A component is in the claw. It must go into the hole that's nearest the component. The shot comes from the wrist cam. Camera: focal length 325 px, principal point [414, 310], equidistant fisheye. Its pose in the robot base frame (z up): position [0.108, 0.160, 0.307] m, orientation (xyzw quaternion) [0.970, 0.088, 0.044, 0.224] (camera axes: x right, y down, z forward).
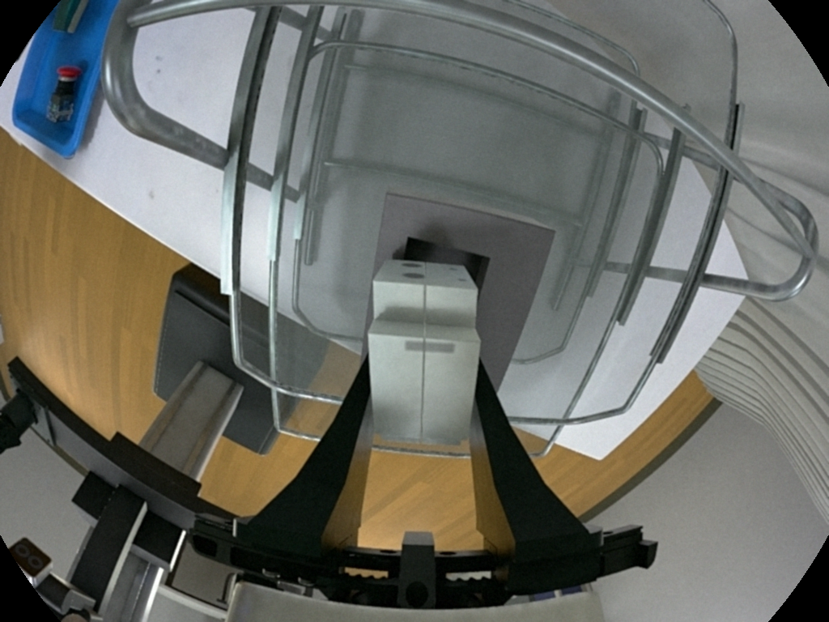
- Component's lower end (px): [423, 334]
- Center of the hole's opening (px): [432, 321]
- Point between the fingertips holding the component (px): [423, 342]
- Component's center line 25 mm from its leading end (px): [423, 363]
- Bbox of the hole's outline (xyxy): [381, 236, 492, 387]
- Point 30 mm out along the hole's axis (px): [439, 357]
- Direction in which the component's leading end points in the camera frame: [0.03, -0.40, 0.92]
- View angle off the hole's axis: 29 degrees
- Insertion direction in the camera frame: [-0.05, -0.44, 0.90]
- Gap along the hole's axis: 7 mm
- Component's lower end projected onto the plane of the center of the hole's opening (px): [422, 326]
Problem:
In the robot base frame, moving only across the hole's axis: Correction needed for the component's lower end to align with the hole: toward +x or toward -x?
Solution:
+x
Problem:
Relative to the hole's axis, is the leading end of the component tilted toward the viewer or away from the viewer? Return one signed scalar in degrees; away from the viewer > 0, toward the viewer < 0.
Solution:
+4
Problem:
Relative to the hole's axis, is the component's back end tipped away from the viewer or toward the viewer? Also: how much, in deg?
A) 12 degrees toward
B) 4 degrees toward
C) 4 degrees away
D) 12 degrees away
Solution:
B
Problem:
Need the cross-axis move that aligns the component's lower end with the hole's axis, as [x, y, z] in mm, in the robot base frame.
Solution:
[4.0, 3.6, 0.0]
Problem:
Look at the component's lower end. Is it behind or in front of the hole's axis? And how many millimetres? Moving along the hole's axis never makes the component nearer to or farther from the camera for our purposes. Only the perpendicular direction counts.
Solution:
Behind, 2 mm
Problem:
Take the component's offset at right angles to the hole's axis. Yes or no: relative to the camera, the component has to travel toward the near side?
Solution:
Yes
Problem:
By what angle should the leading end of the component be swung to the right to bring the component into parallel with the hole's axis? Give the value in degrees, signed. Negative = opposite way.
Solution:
-4
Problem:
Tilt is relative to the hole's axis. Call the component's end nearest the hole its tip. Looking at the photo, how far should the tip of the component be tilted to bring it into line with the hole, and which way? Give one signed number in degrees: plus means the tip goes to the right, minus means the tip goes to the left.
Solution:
-4°
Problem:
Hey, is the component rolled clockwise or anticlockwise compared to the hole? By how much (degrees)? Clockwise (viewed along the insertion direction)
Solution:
Anticlockwise, 10 degrees
